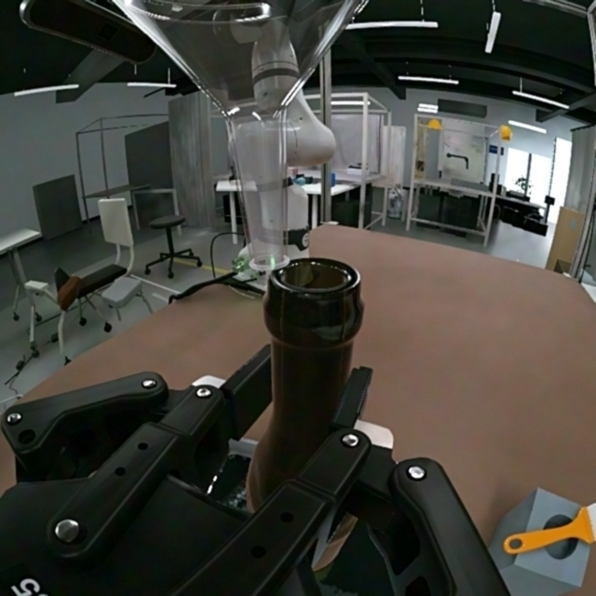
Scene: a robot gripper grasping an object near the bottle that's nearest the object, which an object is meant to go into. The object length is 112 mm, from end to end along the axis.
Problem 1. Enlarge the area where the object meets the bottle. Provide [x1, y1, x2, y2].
[150, 60, 420, 330]
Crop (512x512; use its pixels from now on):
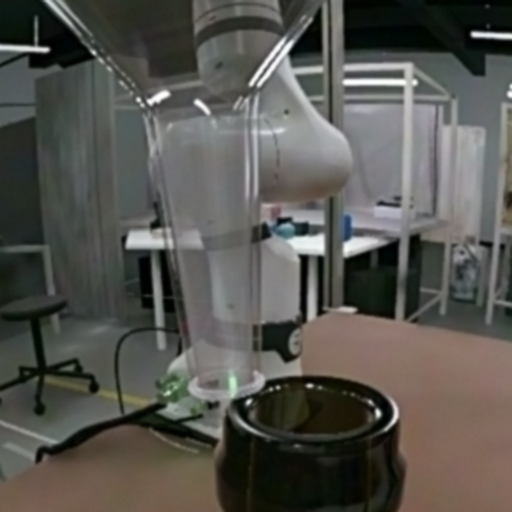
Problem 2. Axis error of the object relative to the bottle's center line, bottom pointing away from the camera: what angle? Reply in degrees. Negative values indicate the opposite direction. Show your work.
If it were straight, the object would be seen about 68° from end-on
It's seen about 71° from end-on
Its upper end leans 71 - 68 = 3° away from the camera, so its bottom points toward the camera
Final answer: -3
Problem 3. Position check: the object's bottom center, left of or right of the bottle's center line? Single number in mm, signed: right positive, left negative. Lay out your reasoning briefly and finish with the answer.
Bottom at [227, 388], bottle at [312, 406]
Gap along the axis ≈ 3.6 mm
Pushed straight in, it lands at [228, 409]
Its miss has a component of 84.5 px left
Scale that way ≈ 6.19 px/mm
Offset = 84.5 / 6.19 = 13.7 mm
Final answer: -13.7
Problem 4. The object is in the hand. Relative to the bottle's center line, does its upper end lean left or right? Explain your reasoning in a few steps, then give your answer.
Bottom at [227, 388]
50 mm back along its center line: [197, 67]
If it were straight, that would be at [217, 62]
The difference has a component of 21.8 px left
At about 7.07 px/mm, that's 21.8 / 7.07 = 3.1 mm
Its upper end leans asin(3.1 / 50) = 4° that way, so its bottom points right
Final answer: Left
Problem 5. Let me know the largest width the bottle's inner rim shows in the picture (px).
124 px
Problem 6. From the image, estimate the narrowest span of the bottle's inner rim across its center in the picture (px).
50 px
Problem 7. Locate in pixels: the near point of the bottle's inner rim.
[317, 434]
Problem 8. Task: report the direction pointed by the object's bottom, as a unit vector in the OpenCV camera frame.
[0.07, 0.90, 0.44]
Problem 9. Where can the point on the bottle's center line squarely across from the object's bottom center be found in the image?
[312, 385]
